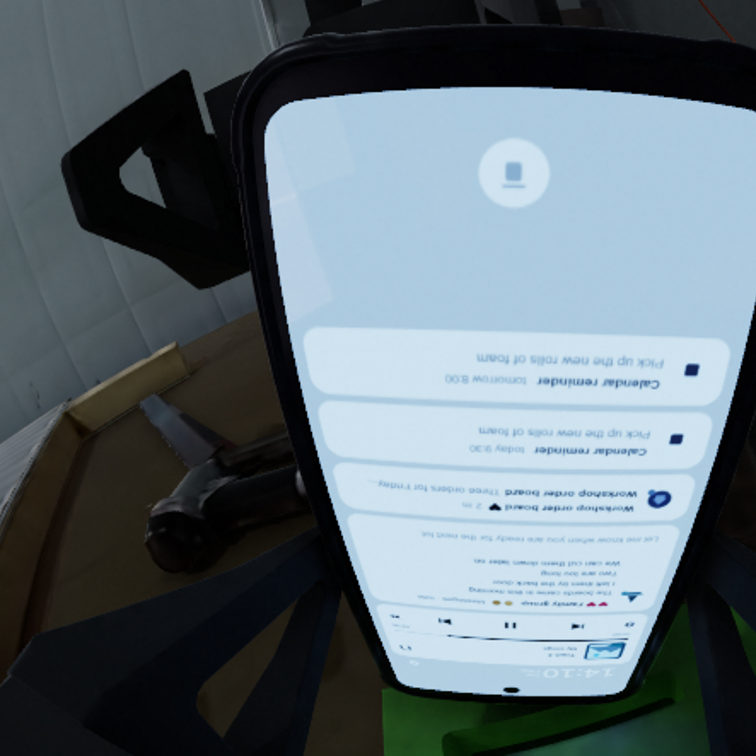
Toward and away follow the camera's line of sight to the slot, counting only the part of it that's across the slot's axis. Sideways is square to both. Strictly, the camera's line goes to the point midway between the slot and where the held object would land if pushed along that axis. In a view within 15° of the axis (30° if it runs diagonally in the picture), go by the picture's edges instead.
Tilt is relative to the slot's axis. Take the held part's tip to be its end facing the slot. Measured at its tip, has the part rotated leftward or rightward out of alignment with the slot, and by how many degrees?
Leftward, 13°
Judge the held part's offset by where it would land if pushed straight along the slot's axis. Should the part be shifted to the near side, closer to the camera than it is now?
Yes
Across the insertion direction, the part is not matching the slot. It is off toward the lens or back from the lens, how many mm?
Back from the lens, 15.5 mm.
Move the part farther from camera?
No
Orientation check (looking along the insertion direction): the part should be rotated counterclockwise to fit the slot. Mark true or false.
True
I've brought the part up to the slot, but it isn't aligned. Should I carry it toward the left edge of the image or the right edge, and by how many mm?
The right edge, 7.1 mm
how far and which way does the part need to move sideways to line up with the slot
7.1 mm right
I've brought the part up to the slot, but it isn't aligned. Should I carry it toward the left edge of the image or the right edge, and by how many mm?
The right edge, 7.1 mm
